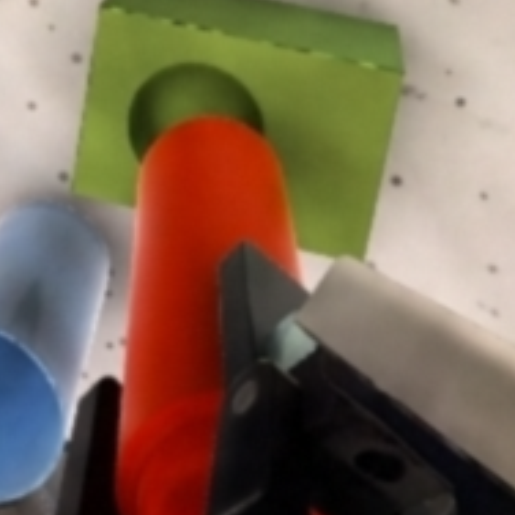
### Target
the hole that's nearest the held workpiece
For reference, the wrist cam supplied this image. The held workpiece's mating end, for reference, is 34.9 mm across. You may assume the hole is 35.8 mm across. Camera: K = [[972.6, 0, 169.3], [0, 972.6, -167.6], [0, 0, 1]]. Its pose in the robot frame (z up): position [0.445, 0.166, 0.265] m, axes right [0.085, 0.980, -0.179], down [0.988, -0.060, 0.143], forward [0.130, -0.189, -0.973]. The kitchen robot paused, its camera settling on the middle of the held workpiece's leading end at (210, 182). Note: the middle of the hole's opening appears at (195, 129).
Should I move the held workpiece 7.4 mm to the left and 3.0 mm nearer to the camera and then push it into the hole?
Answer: No. Tilt the held workpiece's rear end 10 degrees to the left and 4 degrees further from the camera, pivoting on its leading end. Then make that move, and push it straight in.
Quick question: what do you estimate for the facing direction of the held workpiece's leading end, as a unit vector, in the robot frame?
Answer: [0.00, -0.18, -0.98]
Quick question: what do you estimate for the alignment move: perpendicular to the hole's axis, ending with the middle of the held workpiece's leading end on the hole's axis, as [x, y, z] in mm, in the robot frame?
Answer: [-5.5, -5.8, 0.0]
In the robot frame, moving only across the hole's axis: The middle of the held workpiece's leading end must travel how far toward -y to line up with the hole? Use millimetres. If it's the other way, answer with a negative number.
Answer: 5.8
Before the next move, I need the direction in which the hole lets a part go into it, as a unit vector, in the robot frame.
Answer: [0.00, 0.00, -1.00]
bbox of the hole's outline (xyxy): [127, 62, 263, 195]
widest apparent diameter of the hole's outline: 140 px
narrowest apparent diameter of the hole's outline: 128 px
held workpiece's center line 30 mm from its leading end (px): (216, 252)
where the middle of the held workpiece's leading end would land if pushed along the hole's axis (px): (219, 150)
